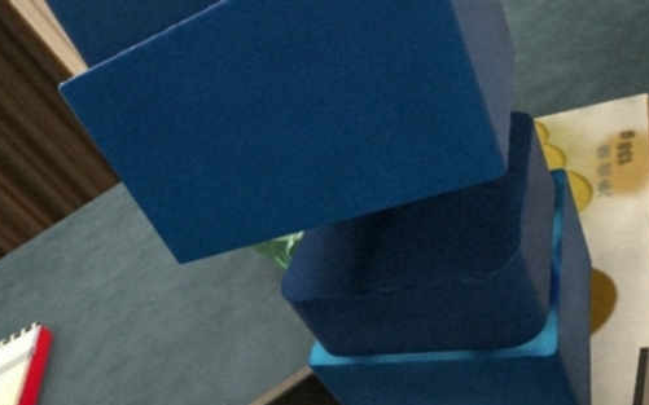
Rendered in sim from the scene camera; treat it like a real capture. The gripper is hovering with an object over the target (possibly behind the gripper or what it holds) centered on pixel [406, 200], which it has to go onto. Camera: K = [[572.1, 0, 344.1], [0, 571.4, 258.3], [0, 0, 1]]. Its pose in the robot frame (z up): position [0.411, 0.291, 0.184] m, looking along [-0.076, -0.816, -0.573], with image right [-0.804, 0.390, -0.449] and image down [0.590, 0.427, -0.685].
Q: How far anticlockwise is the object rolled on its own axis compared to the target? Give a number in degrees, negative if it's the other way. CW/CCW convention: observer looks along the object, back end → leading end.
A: 6
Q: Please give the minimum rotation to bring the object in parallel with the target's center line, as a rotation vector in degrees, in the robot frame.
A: [-7, 6, 0]
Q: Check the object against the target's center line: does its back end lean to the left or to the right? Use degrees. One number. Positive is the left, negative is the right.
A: -4
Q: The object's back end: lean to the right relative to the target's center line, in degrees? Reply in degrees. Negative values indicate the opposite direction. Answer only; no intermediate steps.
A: 4
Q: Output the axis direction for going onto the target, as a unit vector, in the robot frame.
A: [0.00, 0.00, -1.00]
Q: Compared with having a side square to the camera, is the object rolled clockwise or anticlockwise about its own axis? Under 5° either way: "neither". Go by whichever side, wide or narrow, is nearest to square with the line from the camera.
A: Clockwise
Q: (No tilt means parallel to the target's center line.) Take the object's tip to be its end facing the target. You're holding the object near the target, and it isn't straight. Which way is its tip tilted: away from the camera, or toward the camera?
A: toward
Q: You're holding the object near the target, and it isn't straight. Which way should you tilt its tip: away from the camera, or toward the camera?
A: away
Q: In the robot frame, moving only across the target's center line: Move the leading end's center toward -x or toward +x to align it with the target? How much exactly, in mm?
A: 5.2 mm -x
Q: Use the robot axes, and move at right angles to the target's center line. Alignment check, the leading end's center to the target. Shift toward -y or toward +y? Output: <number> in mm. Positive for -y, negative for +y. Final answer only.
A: 7.4
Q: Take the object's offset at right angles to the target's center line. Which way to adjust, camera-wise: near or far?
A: Far.
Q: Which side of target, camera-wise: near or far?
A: Near.
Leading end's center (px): (361, 146)
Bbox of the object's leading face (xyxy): [176, 46, 515, 266]
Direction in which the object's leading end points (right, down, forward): [0.41, 0.79, 0.45]
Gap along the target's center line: 23.0 mm
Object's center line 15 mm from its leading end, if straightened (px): (328, 85)
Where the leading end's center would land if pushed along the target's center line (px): (403, 224)
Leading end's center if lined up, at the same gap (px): (366, 124)
